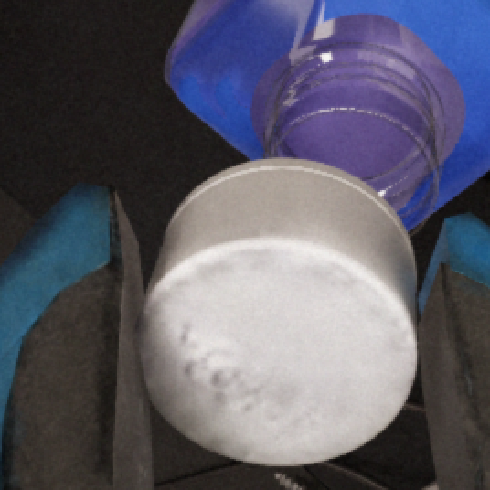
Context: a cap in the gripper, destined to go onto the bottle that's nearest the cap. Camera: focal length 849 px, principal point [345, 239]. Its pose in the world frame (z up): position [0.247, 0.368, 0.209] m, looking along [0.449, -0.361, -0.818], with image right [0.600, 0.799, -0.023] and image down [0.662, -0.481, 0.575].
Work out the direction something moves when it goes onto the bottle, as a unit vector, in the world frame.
[0.00, 0.00, -1.00]
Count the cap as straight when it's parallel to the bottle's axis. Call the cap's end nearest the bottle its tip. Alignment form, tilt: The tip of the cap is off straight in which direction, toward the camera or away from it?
The tip is off straight by 5° away from the camera.
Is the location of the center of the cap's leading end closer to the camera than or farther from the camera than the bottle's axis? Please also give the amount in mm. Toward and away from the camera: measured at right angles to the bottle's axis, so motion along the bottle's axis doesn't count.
closer, 0.5 mm
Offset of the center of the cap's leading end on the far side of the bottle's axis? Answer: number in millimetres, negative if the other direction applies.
-0.5
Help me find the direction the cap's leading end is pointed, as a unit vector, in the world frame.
[0.08, -0.06, -1.00]
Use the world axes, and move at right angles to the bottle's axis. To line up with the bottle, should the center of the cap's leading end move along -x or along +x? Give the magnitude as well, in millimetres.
+x, 6.6 mm
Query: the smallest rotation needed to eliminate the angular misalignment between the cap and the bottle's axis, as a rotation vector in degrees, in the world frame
[3, 4, 0]
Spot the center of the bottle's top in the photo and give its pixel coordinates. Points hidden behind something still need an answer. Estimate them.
[349, 186]
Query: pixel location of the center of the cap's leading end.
[288, 273]
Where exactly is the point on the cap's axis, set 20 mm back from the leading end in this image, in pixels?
[276, 349]
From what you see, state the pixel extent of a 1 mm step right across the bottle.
5.3
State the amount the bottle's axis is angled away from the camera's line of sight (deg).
32°
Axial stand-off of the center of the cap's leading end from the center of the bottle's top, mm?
29.0 mm
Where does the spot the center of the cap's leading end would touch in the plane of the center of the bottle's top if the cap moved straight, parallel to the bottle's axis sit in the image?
[300, 179]
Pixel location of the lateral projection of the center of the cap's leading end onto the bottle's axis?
[346, 280]
